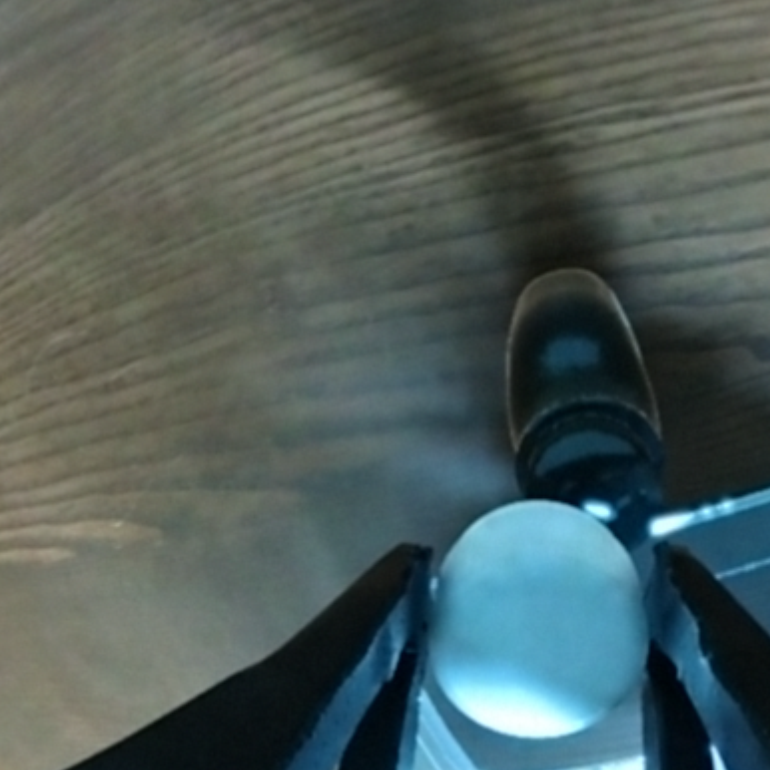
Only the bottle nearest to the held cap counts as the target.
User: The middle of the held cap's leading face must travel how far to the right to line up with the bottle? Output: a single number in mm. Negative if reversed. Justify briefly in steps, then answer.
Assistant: Leading end at (537, 585), bottle at (594, 507)
Gap along the axis ≈ 15.8 mm
Pushed straight on, it lands at (539, 533)
Its miss has a component of 55.1 px to the left
Scale that way ≈ 5.66 px/mm
Offset = 55.1 / 5.66 = 9.7 mm
Answer: +9.7
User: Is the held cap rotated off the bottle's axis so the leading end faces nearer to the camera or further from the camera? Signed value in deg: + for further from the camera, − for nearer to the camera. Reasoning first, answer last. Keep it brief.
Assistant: If it were straight, the held cap would be seen about 36° from end-on
It's seen about 26° from end-on
Its rear end leans 36 - 26 = 10° nearer to the camera, so its leading end points further from the camera
Answer: +10
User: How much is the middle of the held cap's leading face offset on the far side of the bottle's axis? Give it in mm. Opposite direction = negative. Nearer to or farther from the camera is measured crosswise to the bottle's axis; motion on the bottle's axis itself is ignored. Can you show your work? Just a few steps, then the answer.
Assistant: Leading end at (537, 585), bottle at (594, 507)
Gap along the axis ≈ 15.8 mm
Pushed straight on, it lands at (539, 533)
Its miss has a component of 24.6 px further from the camera
Scale that way ≈ 4.85 px/mm
Offset = 24.6 / 4.85 = 5.1 mm
Answer: +5.1
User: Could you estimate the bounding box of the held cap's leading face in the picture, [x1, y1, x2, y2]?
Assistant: [446, 499, 627, 661]
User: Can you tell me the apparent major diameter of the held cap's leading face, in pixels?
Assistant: 181 px
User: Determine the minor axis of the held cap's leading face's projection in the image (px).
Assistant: 161 px
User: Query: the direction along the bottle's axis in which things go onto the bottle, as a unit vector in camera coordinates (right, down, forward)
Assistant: [0.06, -0.36, 0.93]
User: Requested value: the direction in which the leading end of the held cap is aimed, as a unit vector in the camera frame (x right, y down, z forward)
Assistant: [0.03, -0.19, 0.98]
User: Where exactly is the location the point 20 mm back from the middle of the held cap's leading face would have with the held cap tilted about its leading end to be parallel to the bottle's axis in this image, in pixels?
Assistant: (533, 672)
